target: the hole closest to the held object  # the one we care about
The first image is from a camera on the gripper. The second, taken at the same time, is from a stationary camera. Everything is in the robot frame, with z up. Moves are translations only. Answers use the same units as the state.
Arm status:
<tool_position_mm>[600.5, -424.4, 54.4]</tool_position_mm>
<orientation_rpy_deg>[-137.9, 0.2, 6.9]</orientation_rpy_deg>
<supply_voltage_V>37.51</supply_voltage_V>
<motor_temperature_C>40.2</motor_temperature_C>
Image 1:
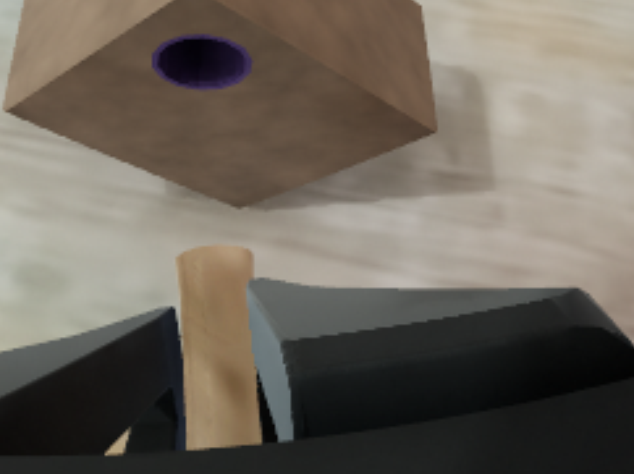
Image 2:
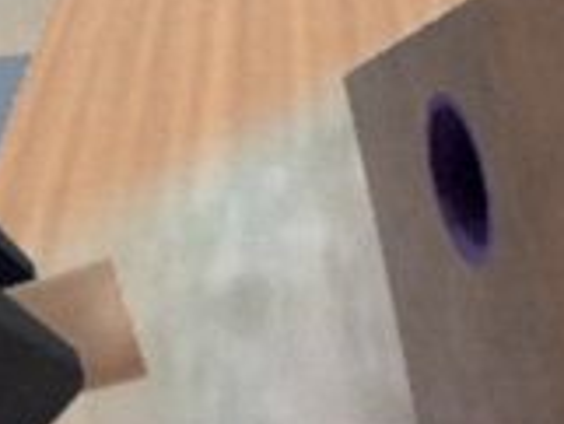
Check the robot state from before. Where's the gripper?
[600.5, -424.4, 54.4]
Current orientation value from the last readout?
[-137.9, 0.2, 6.9]
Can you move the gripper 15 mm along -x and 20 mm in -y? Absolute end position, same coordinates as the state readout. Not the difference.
[585.5, -444.4, 54.4]
